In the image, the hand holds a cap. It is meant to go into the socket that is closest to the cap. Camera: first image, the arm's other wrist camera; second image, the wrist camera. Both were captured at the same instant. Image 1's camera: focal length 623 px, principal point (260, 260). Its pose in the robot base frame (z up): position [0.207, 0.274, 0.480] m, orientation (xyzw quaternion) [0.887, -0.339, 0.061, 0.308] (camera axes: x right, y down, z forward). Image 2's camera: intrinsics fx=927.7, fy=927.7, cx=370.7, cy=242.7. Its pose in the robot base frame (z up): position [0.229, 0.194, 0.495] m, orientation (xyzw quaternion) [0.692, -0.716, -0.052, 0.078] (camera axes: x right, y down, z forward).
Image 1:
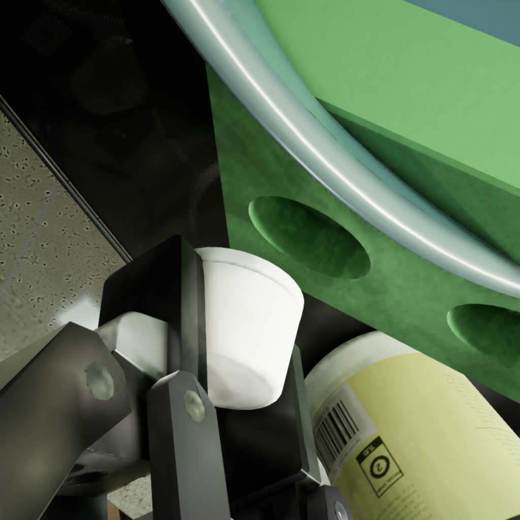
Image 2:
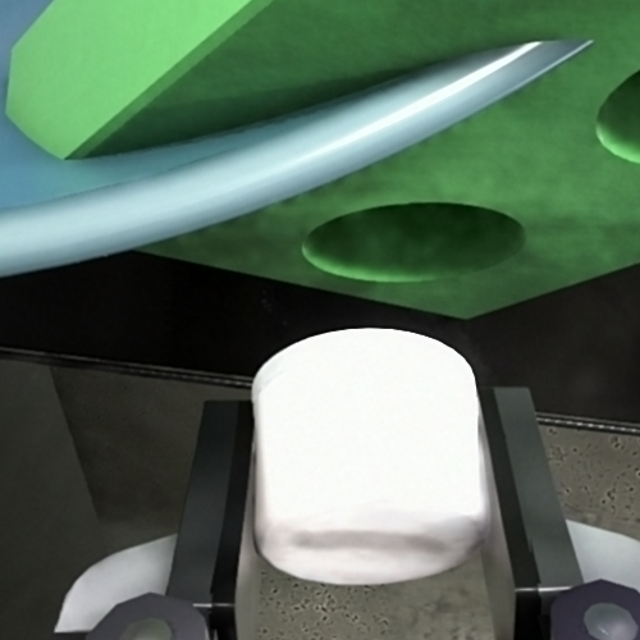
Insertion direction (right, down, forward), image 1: [0.49, -0.81, 0.33]
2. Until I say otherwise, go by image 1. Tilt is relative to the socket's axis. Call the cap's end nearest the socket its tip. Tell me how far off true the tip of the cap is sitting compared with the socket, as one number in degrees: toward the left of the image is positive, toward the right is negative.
12°
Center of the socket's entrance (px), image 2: (414, 246)
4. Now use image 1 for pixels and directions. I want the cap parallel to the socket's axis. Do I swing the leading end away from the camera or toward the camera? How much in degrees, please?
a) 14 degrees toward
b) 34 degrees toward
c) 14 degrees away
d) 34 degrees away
a
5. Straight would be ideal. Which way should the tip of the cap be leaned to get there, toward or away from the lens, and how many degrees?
Toward the lens, 14°
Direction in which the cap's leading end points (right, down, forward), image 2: [-0.05, -0.78, 0.62]
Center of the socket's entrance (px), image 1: (307, 239)
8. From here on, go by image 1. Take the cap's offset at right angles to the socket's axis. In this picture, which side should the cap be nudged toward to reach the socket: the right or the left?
It should be nudged toward the right.
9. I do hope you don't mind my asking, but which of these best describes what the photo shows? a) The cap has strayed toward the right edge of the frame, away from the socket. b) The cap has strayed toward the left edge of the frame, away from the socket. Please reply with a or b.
b
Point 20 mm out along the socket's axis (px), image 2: (423, 381)
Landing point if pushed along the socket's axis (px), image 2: (357, 255)
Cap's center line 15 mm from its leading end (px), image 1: (216, 347)
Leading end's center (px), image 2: (363, 389)
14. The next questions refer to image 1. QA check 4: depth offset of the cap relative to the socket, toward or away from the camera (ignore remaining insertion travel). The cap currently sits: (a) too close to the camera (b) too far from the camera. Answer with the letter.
a
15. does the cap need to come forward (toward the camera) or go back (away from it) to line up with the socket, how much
back, 3 mm
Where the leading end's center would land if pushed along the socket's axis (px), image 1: (279, 217)
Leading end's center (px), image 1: (236, 288)
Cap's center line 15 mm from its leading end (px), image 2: (369, 489)
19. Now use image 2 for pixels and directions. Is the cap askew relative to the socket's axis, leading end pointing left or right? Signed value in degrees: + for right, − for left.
-1
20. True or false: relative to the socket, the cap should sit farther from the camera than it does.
False
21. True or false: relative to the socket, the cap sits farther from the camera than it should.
True
